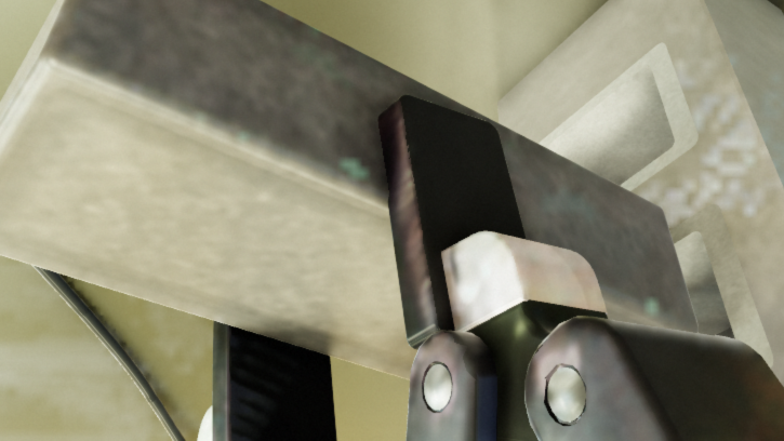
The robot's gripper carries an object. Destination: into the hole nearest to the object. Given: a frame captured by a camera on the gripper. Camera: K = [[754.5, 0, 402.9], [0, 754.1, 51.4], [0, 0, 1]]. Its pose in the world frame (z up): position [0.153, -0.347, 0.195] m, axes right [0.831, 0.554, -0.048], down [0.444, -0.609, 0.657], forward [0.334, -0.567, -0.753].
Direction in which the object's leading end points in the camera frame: [0.80, 0.43, 0.43]
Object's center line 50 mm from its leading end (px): (411, 241)
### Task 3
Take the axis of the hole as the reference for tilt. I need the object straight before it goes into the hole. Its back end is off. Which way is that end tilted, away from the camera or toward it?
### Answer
Toward the camera.
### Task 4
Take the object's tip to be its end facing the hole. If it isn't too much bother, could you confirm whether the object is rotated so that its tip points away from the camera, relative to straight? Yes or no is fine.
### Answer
Yes
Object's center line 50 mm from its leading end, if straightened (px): (403, 230)
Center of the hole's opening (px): (628, 339)
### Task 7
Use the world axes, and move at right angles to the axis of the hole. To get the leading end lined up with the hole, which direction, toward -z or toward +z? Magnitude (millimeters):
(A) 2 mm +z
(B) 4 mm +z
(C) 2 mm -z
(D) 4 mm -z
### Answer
A
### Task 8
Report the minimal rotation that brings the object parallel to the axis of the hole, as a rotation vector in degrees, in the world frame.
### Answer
[0, -5, 3]
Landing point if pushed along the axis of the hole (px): (631, 330)
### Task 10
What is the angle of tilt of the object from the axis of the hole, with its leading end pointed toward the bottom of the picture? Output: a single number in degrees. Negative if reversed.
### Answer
-1
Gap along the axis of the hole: 12 mm
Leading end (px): (592, 313)
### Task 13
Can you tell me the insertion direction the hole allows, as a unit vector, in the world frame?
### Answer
[1.00, 0.00, 0.00]
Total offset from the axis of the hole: 2 mm
